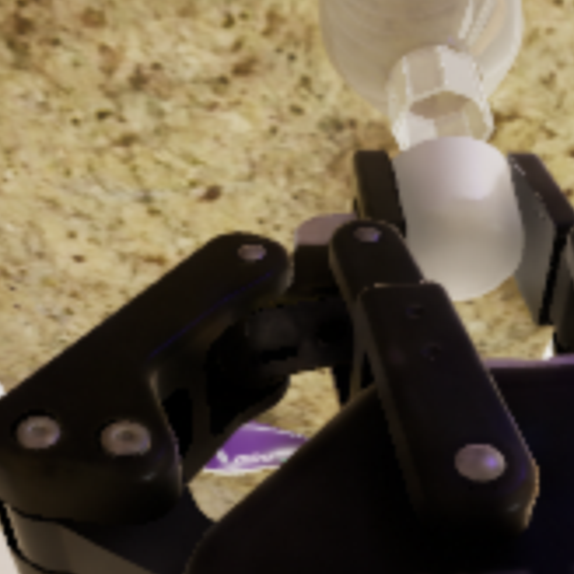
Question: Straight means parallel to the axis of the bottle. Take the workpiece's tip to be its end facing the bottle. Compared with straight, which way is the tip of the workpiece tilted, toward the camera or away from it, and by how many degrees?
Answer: Toward the camera, 7°
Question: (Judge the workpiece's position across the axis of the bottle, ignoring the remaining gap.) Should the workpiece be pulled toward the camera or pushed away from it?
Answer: pulled
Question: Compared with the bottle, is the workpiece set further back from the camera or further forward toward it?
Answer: Further back
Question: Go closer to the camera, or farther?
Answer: Closer.
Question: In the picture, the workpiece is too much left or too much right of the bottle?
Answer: Too much left
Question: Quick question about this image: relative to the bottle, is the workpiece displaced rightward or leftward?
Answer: It's displaced leftward.
